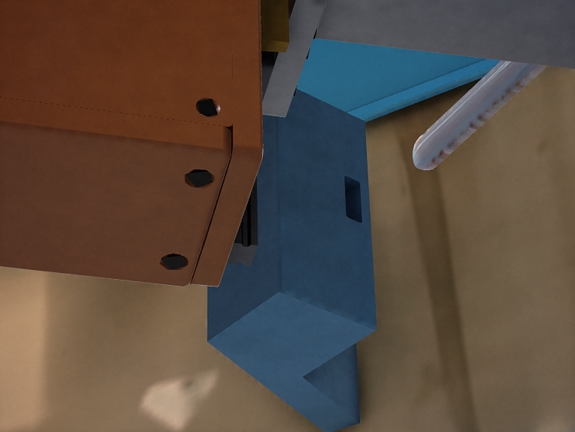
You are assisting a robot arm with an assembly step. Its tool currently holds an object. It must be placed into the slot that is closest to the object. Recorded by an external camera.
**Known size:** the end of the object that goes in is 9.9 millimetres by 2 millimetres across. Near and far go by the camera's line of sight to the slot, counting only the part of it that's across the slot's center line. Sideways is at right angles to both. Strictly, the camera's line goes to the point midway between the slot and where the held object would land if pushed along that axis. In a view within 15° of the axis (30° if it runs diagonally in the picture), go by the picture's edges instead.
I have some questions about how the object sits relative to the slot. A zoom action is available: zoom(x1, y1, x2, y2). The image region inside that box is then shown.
zoom(330, 30, 560, 260)
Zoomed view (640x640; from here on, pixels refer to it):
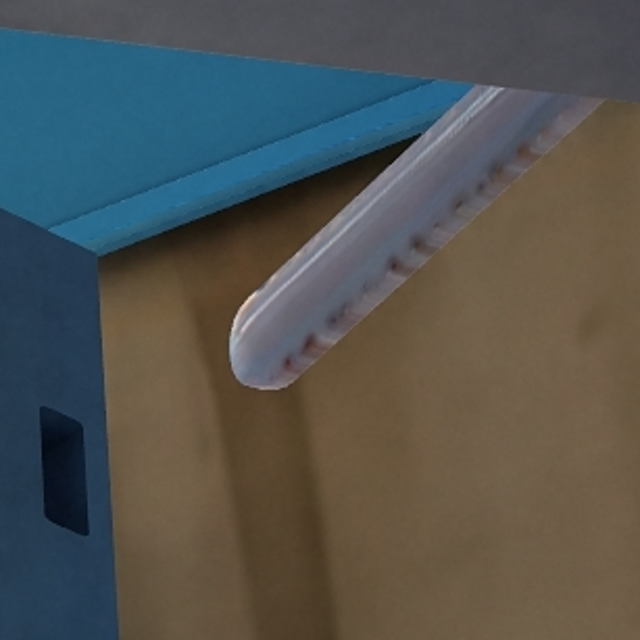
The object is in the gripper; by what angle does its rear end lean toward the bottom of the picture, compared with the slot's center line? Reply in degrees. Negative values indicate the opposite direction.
-6
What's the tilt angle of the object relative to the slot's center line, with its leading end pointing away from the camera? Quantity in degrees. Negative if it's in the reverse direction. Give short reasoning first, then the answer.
If it were straight, the object would be seen about 55° from end-on
It's seen about 53° from end-on
Its rear end leans 55 - 53 = 2° nearer to the camera, so its leading end points further from the camera
Answer: 2
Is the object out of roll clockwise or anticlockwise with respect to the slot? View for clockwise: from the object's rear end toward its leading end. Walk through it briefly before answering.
Across its leading end, its midline runs from (229, 335) to (245, 396)
Matched to the slot, that would run from (234, 337) to (240, 395)
So it's rolled about 8° anticlockwise
Answer: anticlockwise
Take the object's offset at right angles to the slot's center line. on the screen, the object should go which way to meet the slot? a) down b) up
b
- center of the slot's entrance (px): (64, 470)
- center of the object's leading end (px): (237, 366)
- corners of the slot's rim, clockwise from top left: (39, 403), (83, 423), (89, 538), (44, 519)
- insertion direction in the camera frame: [-0.62, 0.45, 0.64]
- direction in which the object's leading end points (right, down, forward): [-0.54, 0.52, 0.66]
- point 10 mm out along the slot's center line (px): (133, 421)
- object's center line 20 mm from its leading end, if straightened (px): (387, 259)
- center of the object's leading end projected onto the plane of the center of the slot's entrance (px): (76, 480)
